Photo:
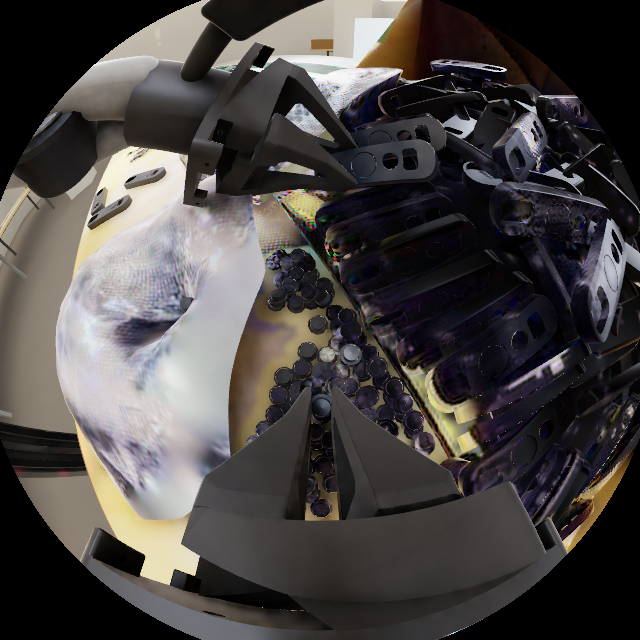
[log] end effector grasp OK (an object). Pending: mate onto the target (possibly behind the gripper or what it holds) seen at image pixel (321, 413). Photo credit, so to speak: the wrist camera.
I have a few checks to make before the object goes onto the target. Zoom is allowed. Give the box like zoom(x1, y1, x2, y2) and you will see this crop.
zoom(270, 350, 370, 450)
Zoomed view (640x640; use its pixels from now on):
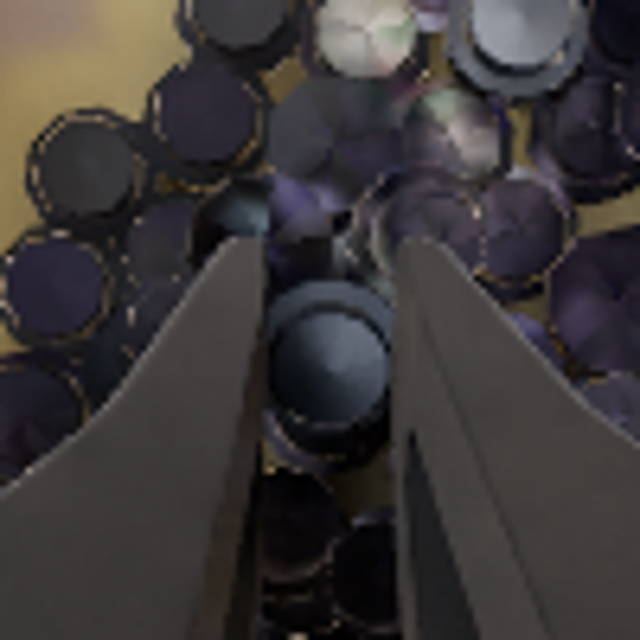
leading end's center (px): [327, 355]
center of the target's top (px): [327, 406]
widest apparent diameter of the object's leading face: 162 px
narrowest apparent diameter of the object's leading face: 151 px
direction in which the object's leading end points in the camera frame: [-0.03, 0.13, 0.99]
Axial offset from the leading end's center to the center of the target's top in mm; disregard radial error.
Unclear when looking along the axis: roughly 8 to 22 mm. A look from the side would help.
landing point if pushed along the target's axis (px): [328, 359]
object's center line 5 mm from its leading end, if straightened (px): [327, 353]
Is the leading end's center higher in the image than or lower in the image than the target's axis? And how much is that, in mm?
higher, 4 mm
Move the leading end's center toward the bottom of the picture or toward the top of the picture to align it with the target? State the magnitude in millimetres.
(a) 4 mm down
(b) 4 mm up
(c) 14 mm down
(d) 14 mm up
a
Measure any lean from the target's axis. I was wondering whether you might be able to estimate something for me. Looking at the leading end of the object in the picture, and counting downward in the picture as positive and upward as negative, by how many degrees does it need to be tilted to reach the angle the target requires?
+16°
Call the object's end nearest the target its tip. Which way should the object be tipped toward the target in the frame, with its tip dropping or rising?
dropping
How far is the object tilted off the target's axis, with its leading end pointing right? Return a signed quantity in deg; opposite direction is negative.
-2
